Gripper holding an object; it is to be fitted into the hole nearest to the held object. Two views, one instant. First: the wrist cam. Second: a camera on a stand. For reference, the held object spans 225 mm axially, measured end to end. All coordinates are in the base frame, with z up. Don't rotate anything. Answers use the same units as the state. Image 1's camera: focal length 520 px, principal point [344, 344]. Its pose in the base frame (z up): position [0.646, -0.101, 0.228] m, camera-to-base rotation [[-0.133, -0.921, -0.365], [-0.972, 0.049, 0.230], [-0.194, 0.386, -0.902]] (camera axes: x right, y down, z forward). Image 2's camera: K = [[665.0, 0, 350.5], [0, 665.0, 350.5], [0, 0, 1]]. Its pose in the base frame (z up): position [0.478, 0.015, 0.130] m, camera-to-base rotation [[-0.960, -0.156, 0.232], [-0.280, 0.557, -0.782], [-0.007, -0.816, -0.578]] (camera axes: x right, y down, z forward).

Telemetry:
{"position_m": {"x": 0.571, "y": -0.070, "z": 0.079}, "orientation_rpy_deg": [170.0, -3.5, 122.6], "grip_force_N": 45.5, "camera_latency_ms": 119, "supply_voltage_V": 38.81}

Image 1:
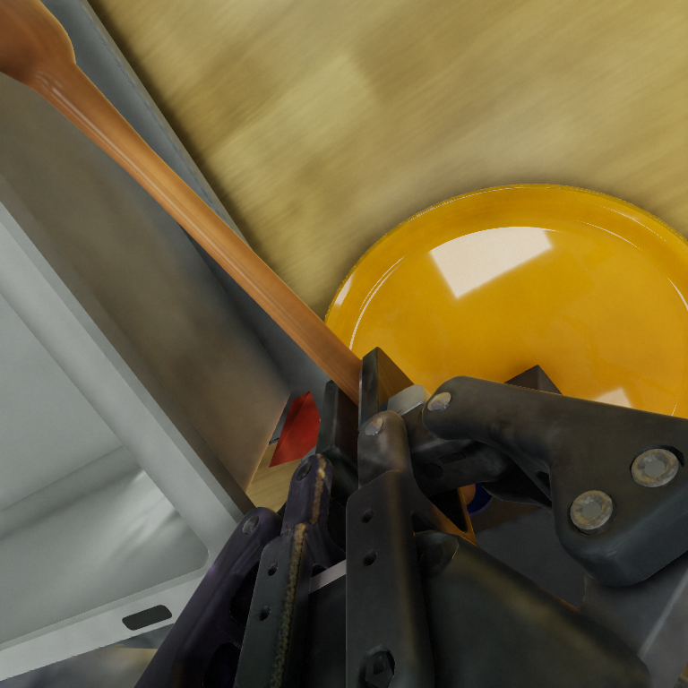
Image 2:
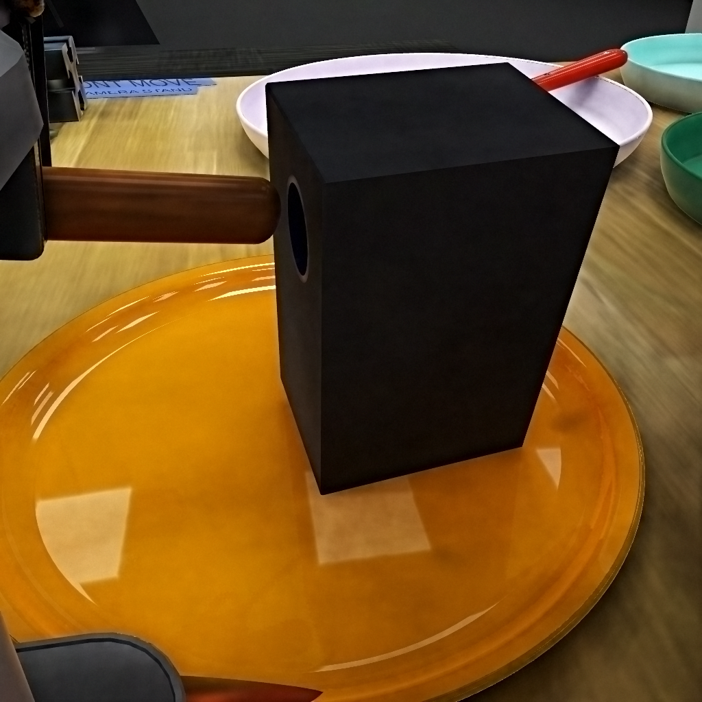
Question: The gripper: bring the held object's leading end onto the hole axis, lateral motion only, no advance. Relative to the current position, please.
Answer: {"x": 0.001, "y": -0.001, "z": -0.005}
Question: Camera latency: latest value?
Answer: 119 ms
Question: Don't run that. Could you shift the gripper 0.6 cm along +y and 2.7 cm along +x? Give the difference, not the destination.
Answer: {"x": 0.027, "y": 0.006, "z": 0.000}
